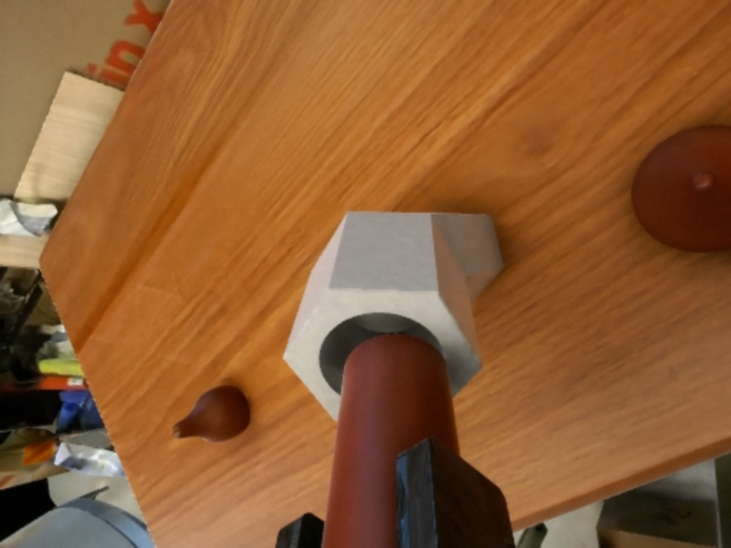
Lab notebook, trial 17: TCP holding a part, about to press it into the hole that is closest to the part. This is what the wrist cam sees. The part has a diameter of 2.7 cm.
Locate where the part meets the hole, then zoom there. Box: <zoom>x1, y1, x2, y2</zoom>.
<zoom>240, 180, 570, 510</zoom>
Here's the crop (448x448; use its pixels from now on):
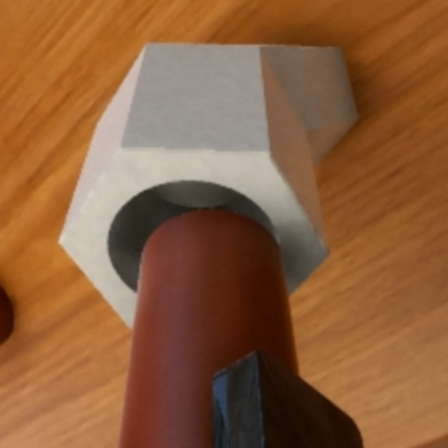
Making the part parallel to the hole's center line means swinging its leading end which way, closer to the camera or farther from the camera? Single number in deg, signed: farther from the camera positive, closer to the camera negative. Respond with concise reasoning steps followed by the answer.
Leading end at (211, 264)
30 mm back along its center line: (212, 400)
If it were straight, that would be at (208, 400)
The difference has a component of 0.3 px closer to the camera
At about 4.25 px/mm, that's 0.3 / 4.25 = 0.1 mm
Its back end leans asin(0.1 / 30) = 0° that way
Final answer: 0
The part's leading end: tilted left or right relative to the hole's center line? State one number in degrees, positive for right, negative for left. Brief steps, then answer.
Leading end at (211, 264)
30 mm back along its center line: (212, 400)
If it were straight, that would be at (208, 400)
The difference has a component of 4.6 px right
At about 6.61 px/mm, that's 4.6 / 6.61 = 0.7 mm
Its back end leans asin(0.7 / 30) = 1° that way, so its leading end points left
Final answer: -1
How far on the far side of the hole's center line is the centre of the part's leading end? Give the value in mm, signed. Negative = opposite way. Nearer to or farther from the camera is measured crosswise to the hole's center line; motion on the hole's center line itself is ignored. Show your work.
Leading end at (211, 264), hole at (192, 250)
Gap along the axis ≈ 0.8 mm
Pushed straight in, it lands at (212, 261)
Its miss has a component of 9.7 px farther from the camera
Scale that way ≈ 3.97 px/mm
Offset = 9.7 / 3.97 = 2.4 mm
Final answer: 2.4
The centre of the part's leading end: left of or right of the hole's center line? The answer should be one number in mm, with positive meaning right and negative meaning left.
3.8
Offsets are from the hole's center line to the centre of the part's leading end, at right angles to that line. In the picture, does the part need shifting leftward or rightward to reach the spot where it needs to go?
It needs shifting leftward.
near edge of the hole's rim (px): (194, 180)
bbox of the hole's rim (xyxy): [107, 180, 278, 311]
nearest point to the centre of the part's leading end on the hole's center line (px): (192, 253)
